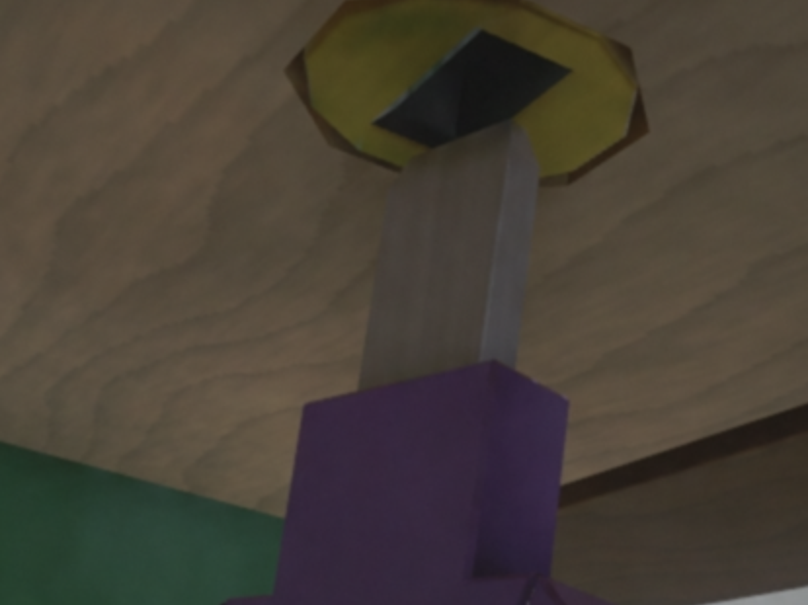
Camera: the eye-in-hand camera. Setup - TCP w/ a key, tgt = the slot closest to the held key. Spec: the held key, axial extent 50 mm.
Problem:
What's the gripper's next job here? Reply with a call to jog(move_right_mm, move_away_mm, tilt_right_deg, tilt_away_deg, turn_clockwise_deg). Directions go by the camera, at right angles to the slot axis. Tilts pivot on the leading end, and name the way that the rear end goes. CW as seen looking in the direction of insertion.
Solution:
jog(-0.4, -0.2, -1, 1, -16)
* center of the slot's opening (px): (465, 98)
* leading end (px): (467, 141)
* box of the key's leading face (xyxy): [398, 107, 540, 171]
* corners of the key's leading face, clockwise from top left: (398, 153), (511, 107), (540, 128), (426, 171)
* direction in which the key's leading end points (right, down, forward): [0.15, -0.96, 0.25]
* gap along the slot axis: 2.5 mm
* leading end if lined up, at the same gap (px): (459, 138)
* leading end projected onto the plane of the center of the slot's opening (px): (473, 101)
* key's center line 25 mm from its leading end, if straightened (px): (399, 581)
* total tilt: 1°
